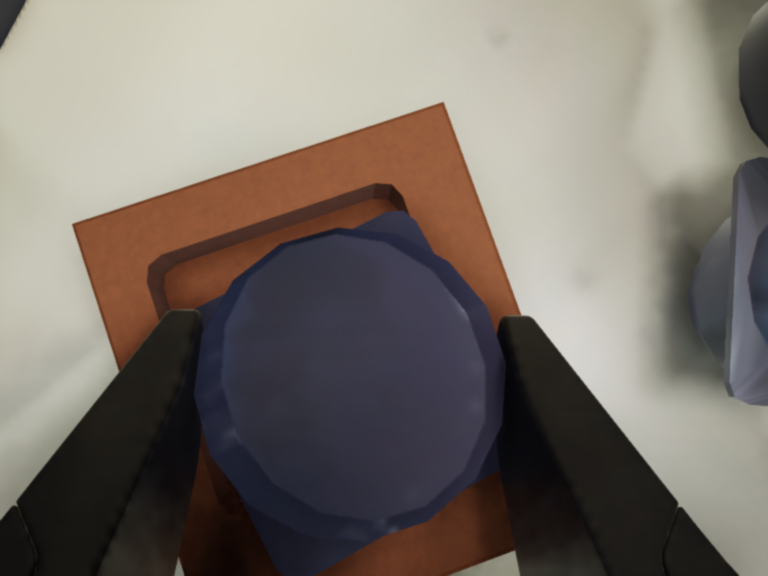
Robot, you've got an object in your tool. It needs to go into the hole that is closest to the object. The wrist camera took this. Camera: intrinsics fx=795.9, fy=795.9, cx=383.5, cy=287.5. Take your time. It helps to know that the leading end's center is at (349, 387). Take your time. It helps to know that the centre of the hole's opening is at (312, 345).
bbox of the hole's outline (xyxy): [139, 176, 485, 523]
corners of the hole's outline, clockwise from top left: (139, 261), (395, 176), (485, 429), (225, 523)
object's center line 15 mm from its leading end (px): (351, 381)
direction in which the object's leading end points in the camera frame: [-0.07, 0.18, 0.98]
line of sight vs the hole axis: 3 degrees

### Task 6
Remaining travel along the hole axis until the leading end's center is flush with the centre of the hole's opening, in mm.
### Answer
Unclear when looking along the axis: probably 0 to 14 mm. A side view would help.
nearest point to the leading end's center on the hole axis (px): (311, 344)
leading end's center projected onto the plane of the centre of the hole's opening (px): (349, 387)
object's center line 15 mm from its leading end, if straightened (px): (348, 390)

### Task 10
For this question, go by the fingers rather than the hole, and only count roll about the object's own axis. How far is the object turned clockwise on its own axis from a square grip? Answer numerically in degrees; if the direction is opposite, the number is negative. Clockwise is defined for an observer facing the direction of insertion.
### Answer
-29

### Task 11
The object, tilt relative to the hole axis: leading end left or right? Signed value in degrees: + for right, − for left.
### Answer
-1

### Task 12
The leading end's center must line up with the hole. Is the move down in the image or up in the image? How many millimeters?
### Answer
7 mm up

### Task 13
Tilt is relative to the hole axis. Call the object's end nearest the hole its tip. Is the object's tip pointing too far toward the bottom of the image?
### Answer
Yes

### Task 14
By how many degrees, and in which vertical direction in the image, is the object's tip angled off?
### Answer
5° down

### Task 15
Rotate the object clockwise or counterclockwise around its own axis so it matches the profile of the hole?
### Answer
clockwise

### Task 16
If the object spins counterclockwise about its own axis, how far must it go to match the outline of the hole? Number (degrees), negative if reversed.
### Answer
-9
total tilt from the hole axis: 5 degrees
